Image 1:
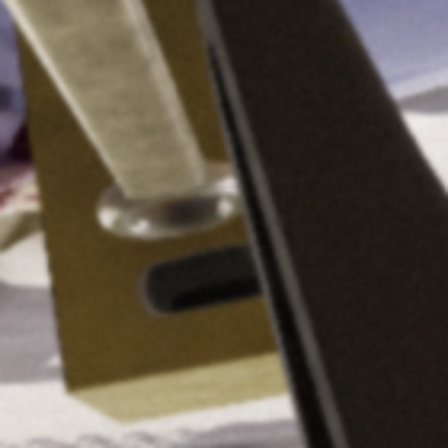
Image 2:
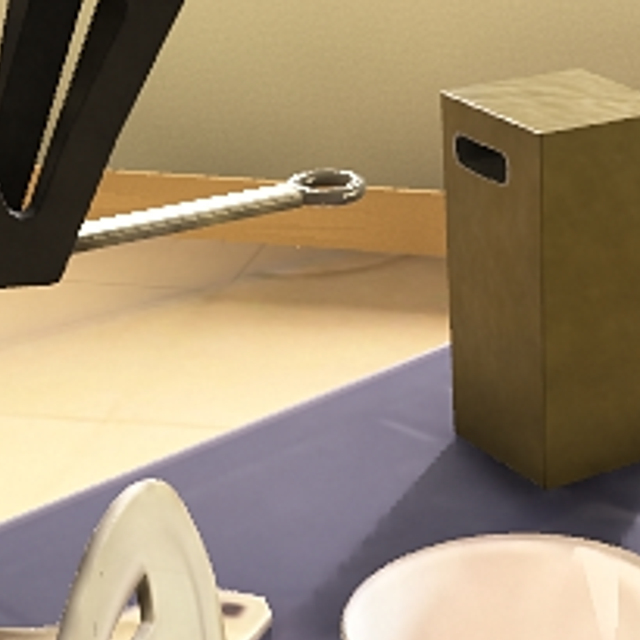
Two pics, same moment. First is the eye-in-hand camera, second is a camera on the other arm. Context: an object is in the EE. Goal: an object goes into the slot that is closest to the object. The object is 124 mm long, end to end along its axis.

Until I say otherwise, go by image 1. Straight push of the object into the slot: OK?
Yes. It's lined up and straight, so slide it straight in.
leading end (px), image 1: (186, 222)
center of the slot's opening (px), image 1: (221, 275)
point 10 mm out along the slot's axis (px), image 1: (211, 260)
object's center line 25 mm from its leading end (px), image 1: (154, 158)
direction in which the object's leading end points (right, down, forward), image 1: [0.18, 0.34, 0.92]
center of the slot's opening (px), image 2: (481, 159)
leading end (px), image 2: (361, 180)
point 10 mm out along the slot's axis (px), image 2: (445, 166)
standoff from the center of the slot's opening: 32.3 mm
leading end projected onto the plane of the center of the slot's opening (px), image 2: (480, 159)
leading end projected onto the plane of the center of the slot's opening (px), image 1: (221, 276)
